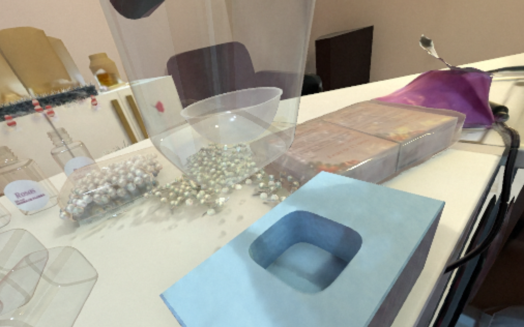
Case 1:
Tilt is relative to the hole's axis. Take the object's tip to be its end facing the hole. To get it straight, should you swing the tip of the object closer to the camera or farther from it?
closer

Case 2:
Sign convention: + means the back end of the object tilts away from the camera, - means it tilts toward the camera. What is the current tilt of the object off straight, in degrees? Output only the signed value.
-15

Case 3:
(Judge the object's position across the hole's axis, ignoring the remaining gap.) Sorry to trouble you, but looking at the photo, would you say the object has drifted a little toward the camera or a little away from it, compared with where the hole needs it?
away

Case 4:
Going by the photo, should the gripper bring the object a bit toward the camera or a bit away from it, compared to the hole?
A bit toward the camera, 2.0 mm.

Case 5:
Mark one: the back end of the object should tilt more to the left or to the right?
left

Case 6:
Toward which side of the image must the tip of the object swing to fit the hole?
Right

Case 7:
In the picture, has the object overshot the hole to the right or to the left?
It has overshot to the left.

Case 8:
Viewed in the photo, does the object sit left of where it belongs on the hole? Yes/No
Yes

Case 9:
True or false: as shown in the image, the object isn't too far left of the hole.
False
